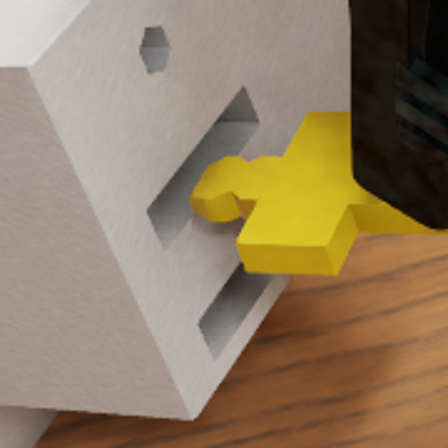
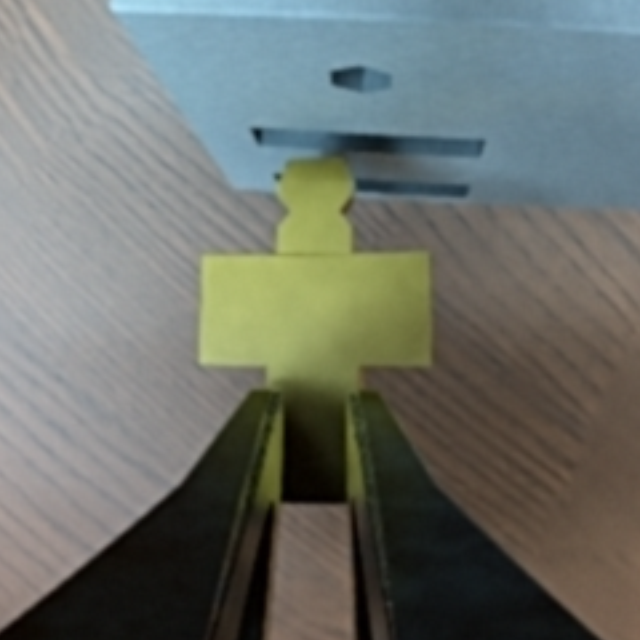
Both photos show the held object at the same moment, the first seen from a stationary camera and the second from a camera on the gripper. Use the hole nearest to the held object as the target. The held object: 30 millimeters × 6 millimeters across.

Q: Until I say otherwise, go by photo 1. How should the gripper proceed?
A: Swing the held object's back end 6.2° toward the camera, pivoting on its leading end. Twist it 2.5° clockwise, as seen from its back end. Shift the held object 3.4 mm up in the image and 5.7 mm away from the camera. Then slide it straight in.

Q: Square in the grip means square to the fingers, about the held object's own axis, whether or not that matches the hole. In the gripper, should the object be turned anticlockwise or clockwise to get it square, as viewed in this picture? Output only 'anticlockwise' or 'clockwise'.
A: clockwise

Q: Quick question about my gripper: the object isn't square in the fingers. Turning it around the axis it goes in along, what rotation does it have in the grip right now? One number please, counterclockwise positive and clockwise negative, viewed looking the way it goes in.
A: 7.3°
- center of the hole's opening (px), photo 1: (205, 165)
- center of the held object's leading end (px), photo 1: (199, 188)
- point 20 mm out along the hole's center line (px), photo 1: (314, 166)
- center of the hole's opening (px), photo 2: (367, 143)
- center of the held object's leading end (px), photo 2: (317, 159)
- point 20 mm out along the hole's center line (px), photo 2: (355, 287)
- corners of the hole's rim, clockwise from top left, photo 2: (248, 126), (486, 139), (480, 158), (258, 145)
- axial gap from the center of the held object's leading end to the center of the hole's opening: 3.1 mm
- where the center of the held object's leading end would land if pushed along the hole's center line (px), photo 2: (319, 138)
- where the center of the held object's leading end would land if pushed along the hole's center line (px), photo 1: (183, 188)

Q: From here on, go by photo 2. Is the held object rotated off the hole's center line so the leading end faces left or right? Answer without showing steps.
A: left

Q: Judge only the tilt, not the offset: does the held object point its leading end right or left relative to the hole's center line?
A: left

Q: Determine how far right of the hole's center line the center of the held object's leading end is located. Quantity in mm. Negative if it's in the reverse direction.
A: -6.7

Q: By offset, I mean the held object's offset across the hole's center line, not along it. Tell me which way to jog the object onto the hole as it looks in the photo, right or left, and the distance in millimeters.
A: Right, 6.7 millimeters
